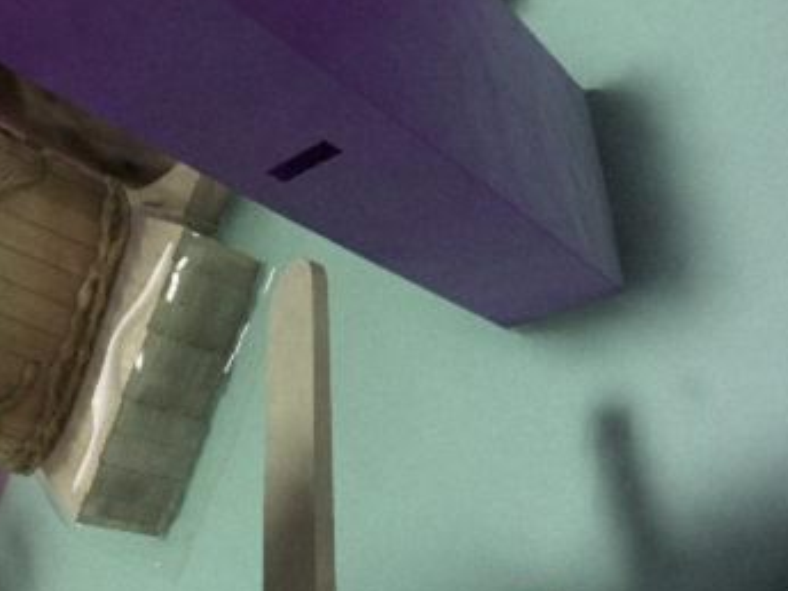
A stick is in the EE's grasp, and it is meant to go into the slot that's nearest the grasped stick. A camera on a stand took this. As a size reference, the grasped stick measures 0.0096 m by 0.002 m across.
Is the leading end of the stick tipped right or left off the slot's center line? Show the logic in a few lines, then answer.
Leading end at (297, 264)
30 mm back along its center line: (296, 524)
If it were straight, that would be at (279, 529)
The difference has a component of 16.4 px right
At about 10.37 px/mm, that's 16.4 / 10.37 = 1.6 mm
Its tail end leans asin(1.6 / 30) = 3° that way, so its leading end points left
Answer: Left
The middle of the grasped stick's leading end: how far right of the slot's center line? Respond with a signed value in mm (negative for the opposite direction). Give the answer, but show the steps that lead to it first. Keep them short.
Leading end at (297, 264), slot at (303, 162)
Gap along the axis ≈ 14.4 mm
Pushed straight in, it lands at (305, 162)
Its miss has a component of 1.9 px right
Scale that way ≈ 7.89 px/mm
Offset = 1.9 / 7.89 = 0.2 mm
Answer: 0.2
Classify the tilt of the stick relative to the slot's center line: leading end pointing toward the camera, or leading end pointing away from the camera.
Away
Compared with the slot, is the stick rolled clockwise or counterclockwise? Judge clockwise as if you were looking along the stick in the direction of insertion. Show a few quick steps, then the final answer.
Across its leading end, its midline runs from (289, 262) to (304, 267)
Matched to the slot, that would run from (291, 261) to (303, 268)
So it's rolled about 13° counterclockwise
Answer: Counterclockwise
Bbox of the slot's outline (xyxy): [265, 139, 343, 182]
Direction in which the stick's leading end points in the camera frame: [-0.02, -0.73, 0.68]
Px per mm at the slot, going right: 7.9
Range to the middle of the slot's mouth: 8.5 cm
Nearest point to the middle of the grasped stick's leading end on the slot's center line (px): (295, 264)
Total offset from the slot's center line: 0.2 mm
